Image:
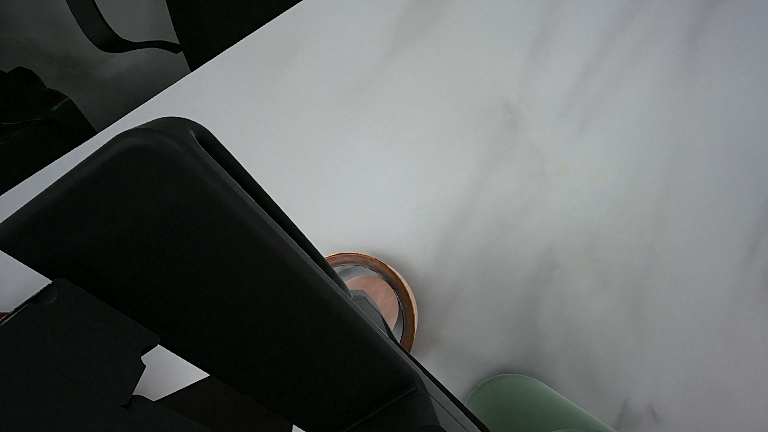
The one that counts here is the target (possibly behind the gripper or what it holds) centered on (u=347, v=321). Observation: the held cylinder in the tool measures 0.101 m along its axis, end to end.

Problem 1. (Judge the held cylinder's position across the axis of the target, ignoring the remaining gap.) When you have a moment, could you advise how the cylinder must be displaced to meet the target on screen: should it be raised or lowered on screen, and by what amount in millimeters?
Lowered, 10.2 mm

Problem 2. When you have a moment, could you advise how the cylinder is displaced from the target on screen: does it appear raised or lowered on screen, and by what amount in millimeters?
Raised, 10.2 mm

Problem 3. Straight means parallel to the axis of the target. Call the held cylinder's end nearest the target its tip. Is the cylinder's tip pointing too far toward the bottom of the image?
No

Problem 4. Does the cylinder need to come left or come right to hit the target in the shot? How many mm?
Left, 14.1 mm
